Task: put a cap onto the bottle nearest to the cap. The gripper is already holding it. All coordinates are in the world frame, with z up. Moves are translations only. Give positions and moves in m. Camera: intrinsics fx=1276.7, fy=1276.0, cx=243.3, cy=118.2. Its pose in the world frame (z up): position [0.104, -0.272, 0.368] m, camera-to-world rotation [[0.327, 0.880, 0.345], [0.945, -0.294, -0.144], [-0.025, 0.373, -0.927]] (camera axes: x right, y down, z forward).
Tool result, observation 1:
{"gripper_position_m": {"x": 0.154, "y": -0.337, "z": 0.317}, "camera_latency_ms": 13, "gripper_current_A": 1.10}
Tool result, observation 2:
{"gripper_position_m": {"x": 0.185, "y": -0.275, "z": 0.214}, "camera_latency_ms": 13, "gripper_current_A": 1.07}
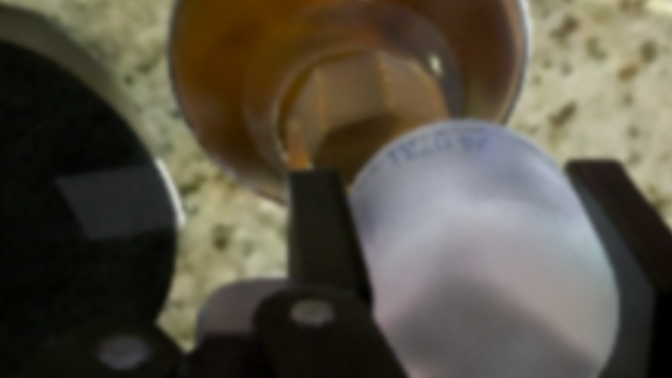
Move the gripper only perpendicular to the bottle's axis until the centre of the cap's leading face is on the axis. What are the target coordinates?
{"x": 0.183, "y": -0.284, "z": 0.214}
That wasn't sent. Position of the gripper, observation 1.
{"x": 0.154, "y": -0.337, "z": 0.317}
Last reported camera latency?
13 ms
